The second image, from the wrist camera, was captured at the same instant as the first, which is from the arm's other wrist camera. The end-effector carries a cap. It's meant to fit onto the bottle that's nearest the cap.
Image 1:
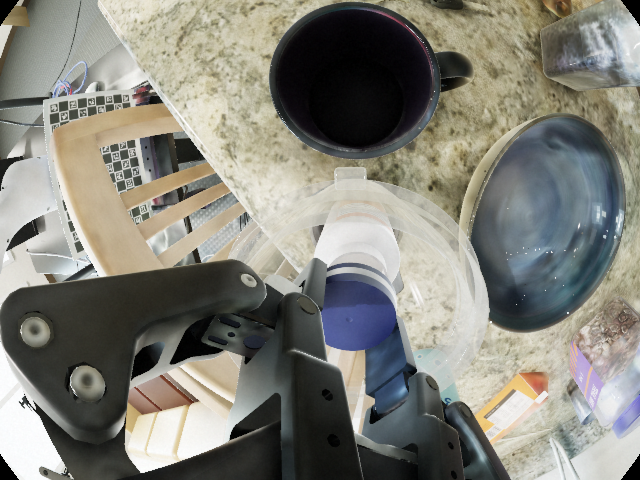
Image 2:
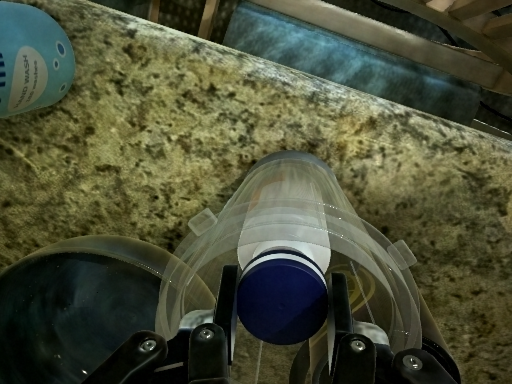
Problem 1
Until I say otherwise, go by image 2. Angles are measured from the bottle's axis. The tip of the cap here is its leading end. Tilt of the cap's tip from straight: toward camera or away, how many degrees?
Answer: Away, 3°

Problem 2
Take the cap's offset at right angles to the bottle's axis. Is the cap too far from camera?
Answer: No

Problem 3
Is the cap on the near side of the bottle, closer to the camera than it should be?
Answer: Yes
